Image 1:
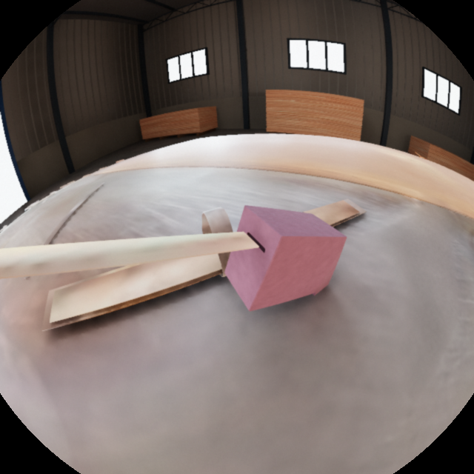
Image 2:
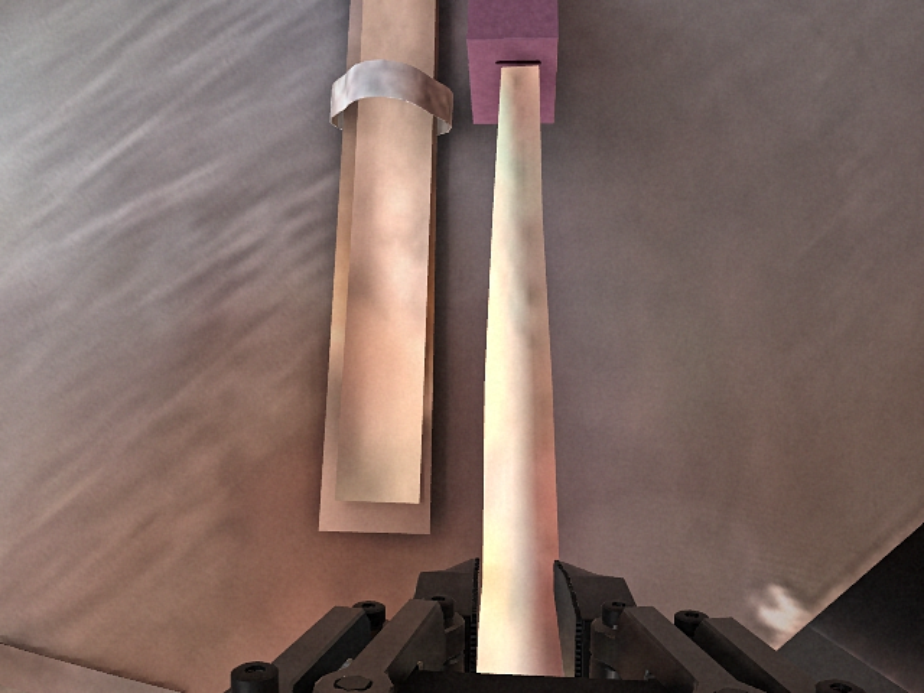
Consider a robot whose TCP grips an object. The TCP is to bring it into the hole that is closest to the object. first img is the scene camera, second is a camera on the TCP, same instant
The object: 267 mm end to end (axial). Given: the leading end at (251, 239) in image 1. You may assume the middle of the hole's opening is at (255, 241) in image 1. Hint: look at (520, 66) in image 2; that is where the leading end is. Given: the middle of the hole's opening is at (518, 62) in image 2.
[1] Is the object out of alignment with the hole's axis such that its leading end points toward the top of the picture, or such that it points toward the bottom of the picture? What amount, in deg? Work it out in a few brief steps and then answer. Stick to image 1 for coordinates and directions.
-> Leading end at (251, 239)
50 mm back along its center line: (120, 251)
If it were straight, that would be at (118, 239)
The difference has a component of 12.5 px toward the bottom of the picture
At about 3.12 px/mm, that's 12.5 / 3.12 = 4.0 mm
Its rear end leans asin(4.0 / 50) = 5° that way, so its leading end points toward the top of the picture
Answer: 5 degrees up
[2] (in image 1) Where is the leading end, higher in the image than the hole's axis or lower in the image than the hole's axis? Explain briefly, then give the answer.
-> Leading end at (251, 239), hole at (255, 241)
Gap along the axis ≈ 3.4 mm
Pushed straight in, it lands at (257, 239)
Its miss has a component of 2.2 px toward the top of the picture
Scale that way ≈ 2.38 px/mm
Offset = 2.2 / 2.38 = 0.9 mm
Answer: higher
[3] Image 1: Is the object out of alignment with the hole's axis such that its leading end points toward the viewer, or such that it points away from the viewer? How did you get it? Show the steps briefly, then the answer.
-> If it were straight, the object would be seen about 55° from end-on
It's seen about 58° from end-on
Its rear end leans 58 - 55 = 3° away from the viewer, so its leading end points toward the viewer
Answer: toward
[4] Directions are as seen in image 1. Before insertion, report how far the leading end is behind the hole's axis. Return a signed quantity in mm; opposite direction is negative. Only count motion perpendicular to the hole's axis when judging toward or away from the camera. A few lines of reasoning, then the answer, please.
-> Image 1: leading end at (251, 239), hole at (255, 241)
Image 2: leading end at (520, 66), hole at (518, 62)
Let g be the gap along the axis, d the offset away from image 1's camera, and s the offset downward in image 1
s ≈ -0.9 mm
In image 1 it looks 1.9 mm out along the axis: 0.8 g + 0.59 d = 1.9
In image 2 it looks 0.7 mm across the axis (right is positive): -0.85 d + 0.53 s = 0.7
Solving: g = 3.4 mm, d = -1.4 mm
Answer: -1.4
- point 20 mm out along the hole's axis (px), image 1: (212, 241)
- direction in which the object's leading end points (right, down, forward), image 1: [0.88, -0.08, 0.47]
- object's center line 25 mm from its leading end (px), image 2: (519, 132)
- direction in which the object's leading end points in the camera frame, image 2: [0.03, -0.93, 0.35]
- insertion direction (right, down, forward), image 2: [0.04, -0.90, 0.44]
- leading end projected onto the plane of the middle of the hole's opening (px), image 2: (520, 58)
